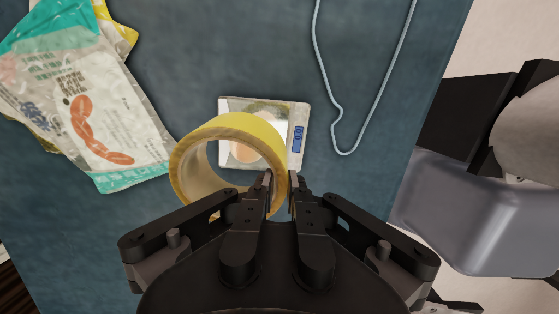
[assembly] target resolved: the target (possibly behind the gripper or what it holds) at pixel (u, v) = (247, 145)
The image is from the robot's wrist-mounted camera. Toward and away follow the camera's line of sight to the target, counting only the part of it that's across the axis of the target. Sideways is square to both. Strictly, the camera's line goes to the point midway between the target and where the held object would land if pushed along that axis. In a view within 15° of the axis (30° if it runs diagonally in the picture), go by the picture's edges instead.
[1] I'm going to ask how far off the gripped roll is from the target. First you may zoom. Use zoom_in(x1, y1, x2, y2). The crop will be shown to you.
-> zoom_in(200, 80, 350, 230)
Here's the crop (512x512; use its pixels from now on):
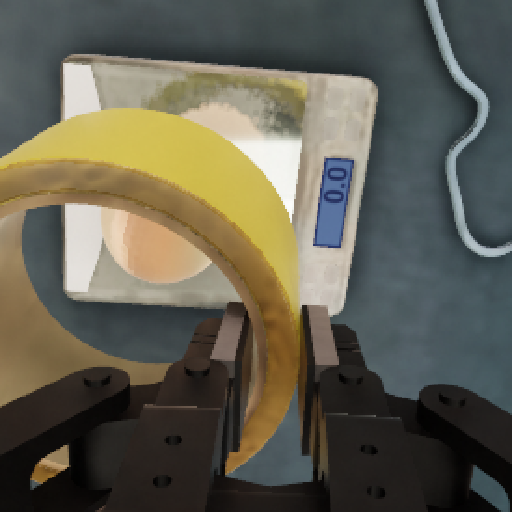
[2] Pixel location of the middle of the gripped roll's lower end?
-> [144, 263]
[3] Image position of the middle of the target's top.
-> [161, 223]
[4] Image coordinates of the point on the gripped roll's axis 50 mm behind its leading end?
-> [99, 350]
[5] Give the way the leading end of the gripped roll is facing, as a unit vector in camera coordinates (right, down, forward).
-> [0.04, -0.44, 0.90]
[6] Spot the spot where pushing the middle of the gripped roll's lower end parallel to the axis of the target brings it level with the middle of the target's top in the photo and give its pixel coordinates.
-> [148, 255]
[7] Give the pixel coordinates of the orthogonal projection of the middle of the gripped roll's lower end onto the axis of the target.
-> [157, 230]
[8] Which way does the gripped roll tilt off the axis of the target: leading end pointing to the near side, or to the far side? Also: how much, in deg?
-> Near side, 7 degrees
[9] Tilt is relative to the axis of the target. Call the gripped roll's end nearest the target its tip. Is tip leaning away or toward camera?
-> toward
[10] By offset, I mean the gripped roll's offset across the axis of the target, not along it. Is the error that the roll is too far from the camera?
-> Yes
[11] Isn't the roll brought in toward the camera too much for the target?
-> No
